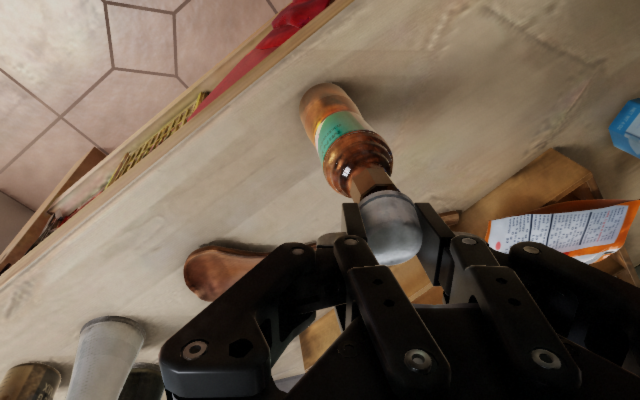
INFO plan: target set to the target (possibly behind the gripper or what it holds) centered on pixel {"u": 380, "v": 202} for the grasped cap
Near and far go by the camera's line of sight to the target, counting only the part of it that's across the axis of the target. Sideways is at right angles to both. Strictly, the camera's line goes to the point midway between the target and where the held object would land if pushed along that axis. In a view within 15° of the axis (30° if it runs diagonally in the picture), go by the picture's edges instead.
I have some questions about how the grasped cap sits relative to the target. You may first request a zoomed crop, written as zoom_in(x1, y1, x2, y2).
zoom_in(290, 130, 420, 260)
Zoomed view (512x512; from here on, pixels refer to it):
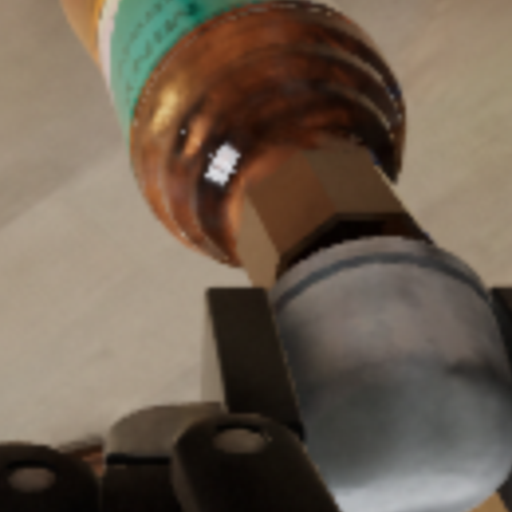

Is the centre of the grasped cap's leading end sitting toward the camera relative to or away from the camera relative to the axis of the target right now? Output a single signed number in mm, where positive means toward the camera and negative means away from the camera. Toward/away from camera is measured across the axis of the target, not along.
4.6

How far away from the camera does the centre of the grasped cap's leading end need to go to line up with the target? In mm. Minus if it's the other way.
4.6

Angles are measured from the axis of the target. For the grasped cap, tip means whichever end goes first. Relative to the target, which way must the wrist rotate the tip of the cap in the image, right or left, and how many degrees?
Left, 10 degrees

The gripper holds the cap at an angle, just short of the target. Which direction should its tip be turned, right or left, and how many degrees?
Left, 10 degrees

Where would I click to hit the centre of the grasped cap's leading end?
(371, 336)

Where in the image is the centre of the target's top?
(355, 286)

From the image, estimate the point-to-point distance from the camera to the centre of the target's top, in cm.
18.8 cm

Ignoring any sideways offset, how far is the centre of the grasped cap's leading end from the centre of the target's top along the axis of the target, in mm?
15.4 mm

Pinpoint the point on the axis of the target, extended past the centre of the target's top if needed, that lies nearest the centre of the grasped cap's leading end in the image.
(396, 355)

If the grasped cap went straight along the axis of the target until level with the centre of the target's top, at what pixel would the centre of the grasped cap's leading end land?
(332, 268)
